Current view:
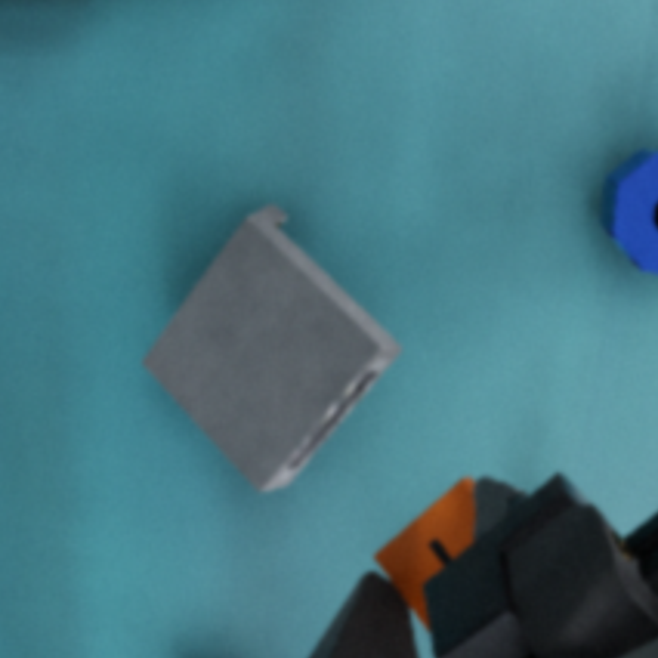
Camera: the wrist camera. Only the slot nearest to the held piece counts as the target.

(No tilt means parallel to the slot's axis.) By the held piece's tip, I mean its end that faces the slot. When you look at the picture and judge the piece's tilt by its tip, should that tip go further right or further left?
The tip should go further left.
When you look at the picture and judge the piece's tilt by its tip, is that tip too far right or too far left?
The tip is too far right.
